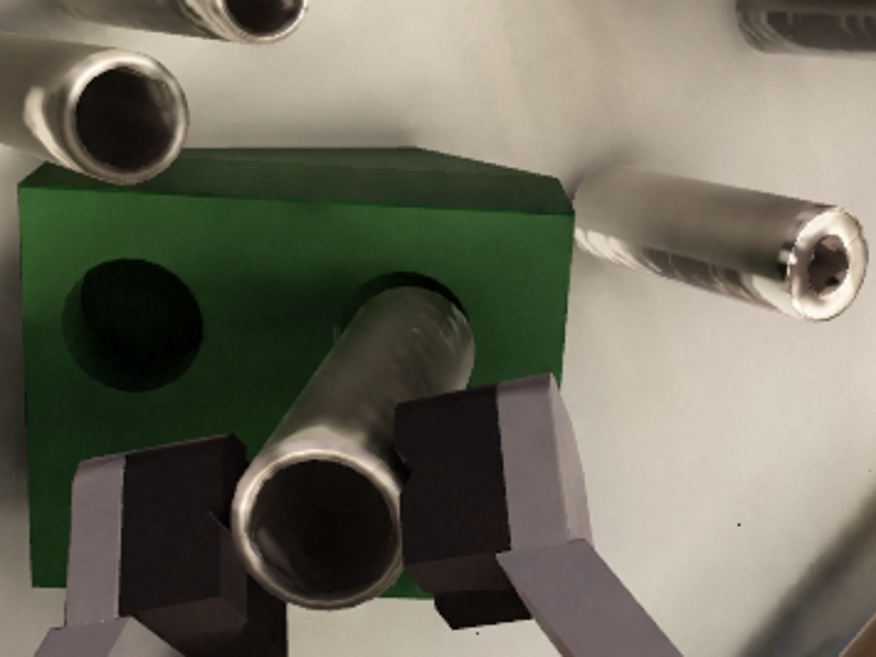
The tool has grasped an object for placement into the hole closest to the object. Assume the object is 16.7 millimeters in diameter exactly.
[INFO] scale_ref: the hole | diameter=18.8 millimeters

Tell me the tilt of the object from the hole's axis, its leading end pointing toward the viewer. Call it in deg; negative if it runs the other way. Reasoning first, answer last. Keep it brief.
Leading end at (411, 347)
50 mm back along its center line: (345, 480)
If it were straight, that would be at (412, 503)
The difference has a component of 21.6 px toward the viewer
At about 9.46 px/mm, that's 21.6 / 9.46 = 2.3 mm
Its rear end leans asin(2.3 / 50) = 3° that way, so its leading end points away from the viewer
Answer: -3
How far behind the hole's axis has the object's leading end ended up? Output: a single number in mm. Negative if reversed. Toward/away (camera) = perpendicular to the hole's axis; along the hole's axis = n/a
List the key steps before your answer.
Leading end at (411, 347), hole at (402, 338)
Gap along the axis ≈ 10.2 mm
Pushed straight in, it lands at (411, 325)
Its miss has a component of 13.3 px toward the viewer
Scale that way ≈ 6.99 px/mm
Offset = 13.3 / 6.99 = 1.9 mm
Answer: -1.9
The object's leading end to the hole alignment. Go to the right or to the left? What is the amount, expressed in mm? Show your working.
Leading end at (411, 347), hole at (402, 338)
Gap along the axis ≈ 10.2 mm
Pushed straight in, it lands at (411, 325)
Its miss has a component of 8.6 px to the right
Scale that way ≈ 7.32 px/mm
Offset = 8.6 / 7.32 = 1.2 mm
Answer: 1.2 mm left
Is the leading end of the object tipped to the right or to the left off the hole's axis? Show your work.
Leading end at (411, 347)
50 mm back along its center line: (345, 480)
If it were straight, that would be at (412, 503)
The difference has a component of 67.1 px to the left
At about 10.28 px/mm, that's 67.1 / 10.28 = 6.5 mm
Its rear end leans asin(6.5 / 50) = 7° that way, so its leading end points to the right
Answer: right
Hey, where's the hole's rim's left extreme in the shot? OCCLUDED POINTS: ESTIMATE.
(332, 338)
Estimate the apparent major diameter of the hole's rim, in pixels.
138
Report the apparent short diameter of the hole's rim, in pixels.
131
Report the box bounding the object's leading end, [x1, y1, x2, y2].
[347, 284, 475, 409]
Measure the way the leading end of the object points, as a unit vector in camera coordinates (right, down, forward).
[0.07, -0.26, 0.96]
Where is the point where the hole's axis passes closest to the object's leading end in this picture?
(402, 361)
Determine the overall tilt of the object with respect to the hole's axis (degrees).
8
